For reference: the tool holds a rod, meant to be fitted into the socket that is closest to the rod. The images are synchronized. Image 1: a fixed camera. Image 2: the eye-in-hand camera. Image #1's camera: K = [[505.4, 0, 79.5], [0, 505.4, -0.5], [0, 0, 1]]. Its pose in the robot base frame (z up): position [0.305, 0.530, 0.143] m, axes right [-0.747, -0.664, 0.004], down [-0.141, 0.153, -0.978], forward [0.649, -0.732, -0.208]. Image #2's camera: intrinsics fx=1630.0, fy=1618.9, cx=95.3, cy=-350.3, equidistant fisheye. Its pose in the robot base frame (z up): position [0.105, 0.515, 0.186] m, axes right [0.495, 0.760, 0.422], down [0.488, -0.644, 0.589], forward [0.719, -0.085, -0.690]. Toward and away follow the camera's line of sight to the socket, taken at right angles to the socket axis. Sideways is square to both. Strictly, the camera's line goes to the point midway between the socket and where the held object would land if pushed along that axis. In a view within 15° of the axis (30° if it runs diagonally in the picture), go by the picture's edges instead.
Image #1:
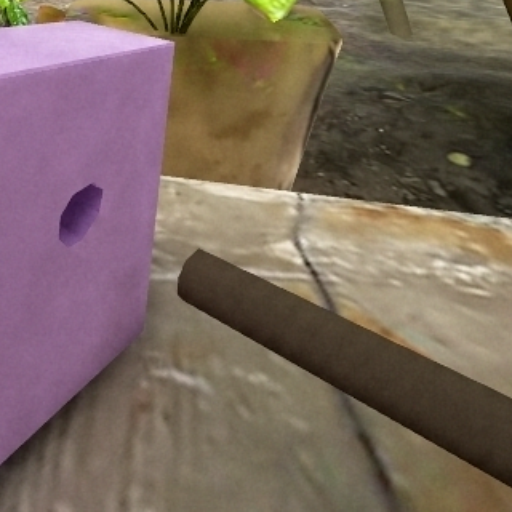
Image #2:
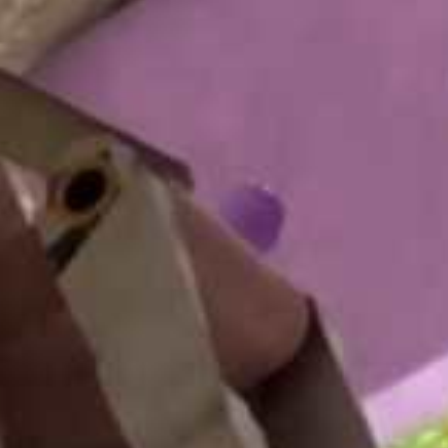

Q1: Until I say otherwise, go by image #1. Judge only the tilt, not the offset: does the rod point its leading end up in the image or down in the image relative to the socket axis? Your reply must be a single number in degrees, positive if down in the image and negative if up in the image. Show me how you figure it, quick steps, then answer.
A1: Leading end at [191, 273]
50 mm back along its center line: [475, 421]
If it were straight, that would be at [474, 429]
The difference has a component of 7.8 px up in the image
At about 7.23 px/mm, that's 7.8 / 7.23 = 1.1 mm
Its tail end leans asin(1.1 / 50) = 1° that way, so its leading end points down in the image
Answer: +1

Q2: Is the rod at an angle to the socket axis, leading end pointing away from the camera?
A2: yes

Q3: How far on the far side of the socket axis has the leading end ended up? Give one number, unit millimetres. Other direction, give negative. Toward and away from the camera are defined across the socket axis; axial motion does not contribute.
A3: 0.0
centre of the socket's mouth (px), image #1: [81, 214]
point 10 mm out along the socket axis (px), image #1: [111, 230]
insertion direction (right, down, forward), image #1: [-0.75, -0.14, 0.65]
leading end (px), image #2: [163, 191]
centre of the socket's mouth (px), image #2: [243, 225]
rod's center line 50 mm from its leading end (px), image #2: [25, 125]
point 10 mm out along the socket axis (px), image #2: [220, 215]
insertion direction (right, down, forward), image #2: [0.49, 0.49, 0.72]
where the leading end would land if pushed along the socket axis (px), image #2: [242, 227]
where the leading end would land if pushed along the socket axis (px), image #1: [82, 212]

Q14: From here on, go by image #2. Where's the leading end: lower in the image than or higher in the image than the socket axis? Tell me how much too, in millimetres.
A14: lower, 0.3 mm
